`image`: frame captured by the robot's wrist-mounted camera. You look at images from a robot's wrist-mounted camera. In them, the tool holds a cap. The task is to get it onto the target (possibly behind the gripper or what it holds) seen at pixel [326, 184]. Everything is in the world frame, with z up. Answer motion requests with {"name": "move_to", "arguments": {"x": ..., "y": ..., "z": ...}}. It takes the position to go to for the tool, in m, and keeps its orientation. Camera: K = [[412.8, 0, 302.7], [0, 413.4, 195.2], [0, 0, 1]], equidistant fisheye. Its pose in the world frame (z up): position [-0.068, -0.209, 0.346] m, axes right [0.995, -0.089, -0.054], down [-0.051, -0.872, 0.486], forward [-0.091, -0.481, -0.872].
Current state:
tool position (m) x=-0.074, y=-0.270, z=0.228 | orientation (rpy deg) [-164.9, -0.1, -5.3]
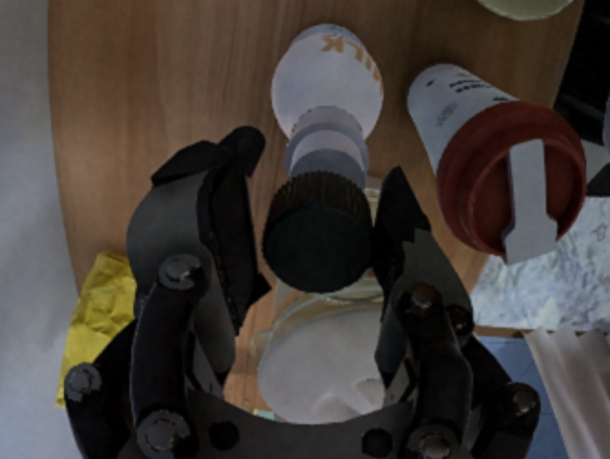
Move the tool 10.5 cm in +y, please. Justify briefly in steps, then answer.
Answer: Now at x=-0.074, y=-0.270, z=0.228
Move by x=0.000, y=0.105, z=0.000
x: -0.074 + 0.000 = -0.074
y: -0.270 + 0.105 = -0.165
z: 0.228 + 0.000 = 0.228
So: {"name": "move_to", "arguments": {"x": -0.074, "y": -0.165, "z": 0.228}}
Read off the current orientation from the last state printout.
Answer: [-164.9, -0.1, -5.3]
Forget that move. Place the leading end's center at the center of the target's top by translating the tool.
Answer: {"name": "move_to", "arguments": {"x": -0.072, "y": -0.267, "z": 0.212}}
